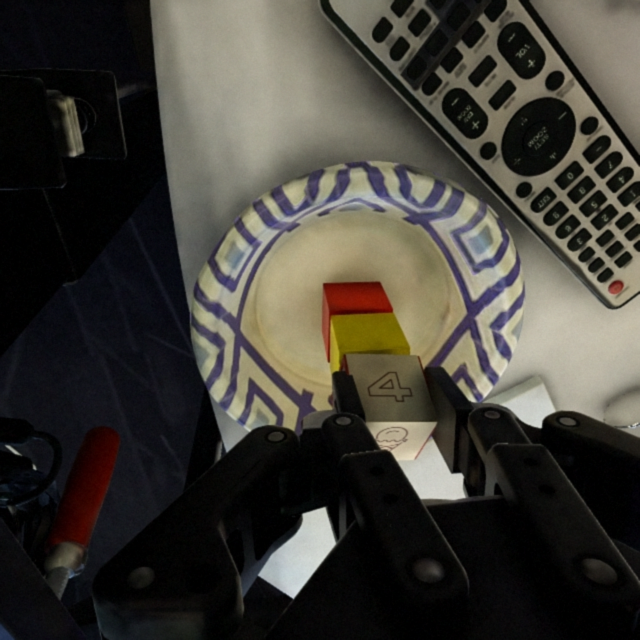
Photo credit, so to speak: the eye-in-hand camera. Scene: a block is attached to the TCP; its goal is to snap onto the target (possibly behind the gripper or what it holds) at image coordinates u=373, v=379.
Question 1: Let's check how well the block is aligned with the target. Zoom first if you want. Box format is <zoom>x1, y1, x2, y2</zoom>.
<zoom>290, 290, 460, 460</zoom>
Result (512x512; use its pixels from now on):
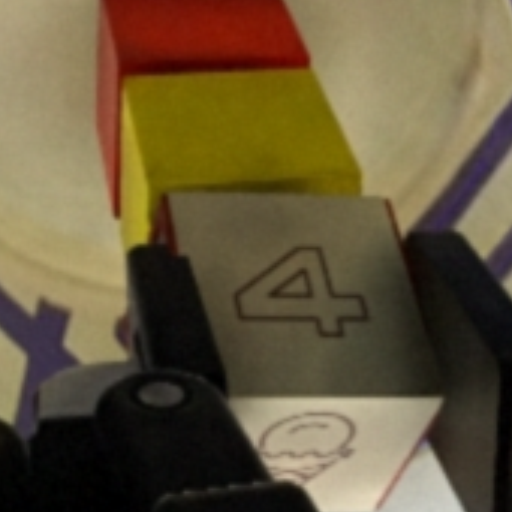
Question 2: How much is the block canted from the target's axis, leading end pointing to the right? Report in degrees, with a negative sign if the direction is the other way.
4
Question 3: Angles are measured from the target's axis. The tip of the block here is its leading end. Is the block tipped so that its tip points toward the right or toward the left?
Its tip points toward the right.
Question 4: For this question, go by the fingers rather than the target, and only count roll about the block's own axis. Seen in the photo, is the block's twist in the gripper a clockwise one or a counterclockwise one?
It's a clockwise twist.
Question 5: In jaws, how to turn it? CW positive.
-8°
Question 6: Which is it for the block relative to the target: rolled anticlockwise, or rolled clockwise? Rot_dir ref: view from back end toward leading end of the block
Clockwise
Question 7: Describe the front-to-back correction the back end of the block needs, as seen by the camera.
Leaning toward the camera
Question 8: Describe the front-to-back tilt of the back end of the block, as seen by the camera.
Leaning away from the camera
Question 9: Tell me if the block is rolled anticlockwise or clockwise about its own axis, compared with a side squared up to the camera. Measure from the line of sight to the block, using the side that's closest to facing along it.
Clockwise
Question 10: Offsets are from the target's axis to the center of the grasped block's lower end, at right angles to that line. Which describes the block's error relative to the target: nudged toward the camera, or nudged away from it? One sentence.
It's nudged toward the camera.
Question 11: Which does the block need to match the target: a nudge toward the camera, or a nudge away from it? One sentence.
It needs a nudge away from the camera.
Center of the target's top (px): (251, 268)
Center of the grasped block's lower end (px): (250, 259)
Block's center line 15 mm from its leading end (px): (271, 357)
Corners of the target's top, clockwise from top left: (147, 186), (365, 173), (346, 342), (144, 356)
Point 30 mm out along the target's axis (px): (300, 425)
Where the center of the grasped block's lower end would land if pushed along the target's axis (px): (241, 233)
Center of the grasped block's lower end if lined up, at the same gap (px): (259, 294)
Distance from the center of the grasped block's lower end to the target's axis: 6.2 mm
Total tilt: 16°
